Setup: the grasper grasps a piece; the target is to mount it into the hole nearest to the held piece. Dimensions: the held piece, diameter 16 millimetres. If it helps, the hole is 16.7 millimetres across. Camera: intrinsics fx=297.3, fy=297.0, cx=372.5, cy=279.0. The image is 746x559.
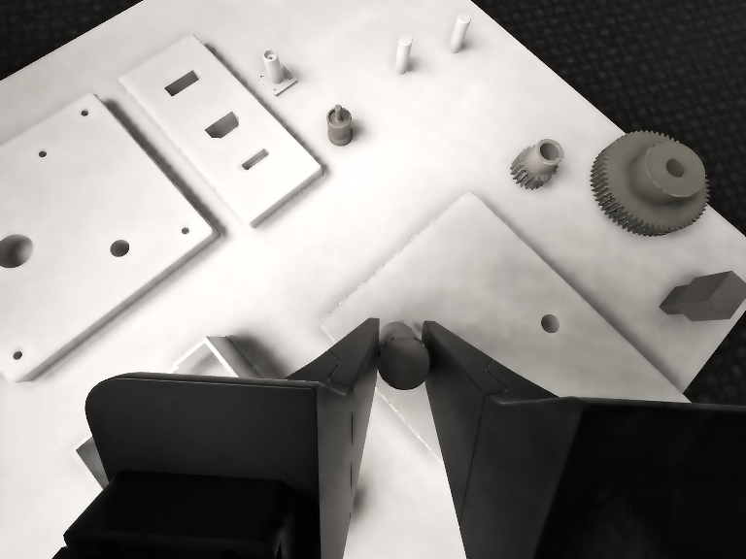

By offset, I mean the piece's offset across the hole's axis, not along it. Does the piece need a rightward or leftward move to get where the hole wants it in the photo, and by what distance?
Rightward, 3.4 mm

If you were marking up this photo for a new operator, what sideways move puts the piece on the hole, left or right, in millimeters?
Right, 3.4 mm

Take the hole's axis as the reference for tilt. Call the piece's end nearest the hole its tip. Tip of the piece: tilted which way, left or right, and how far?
5° to the right

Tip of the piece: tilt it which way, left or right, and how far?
5° to the left

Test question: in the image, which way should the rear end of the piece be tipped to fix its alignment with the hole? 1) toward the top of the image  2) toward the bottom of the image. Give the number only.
1

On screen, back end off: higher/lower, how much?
Lower, 9°

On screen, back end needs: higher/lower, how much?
Higher, 9°
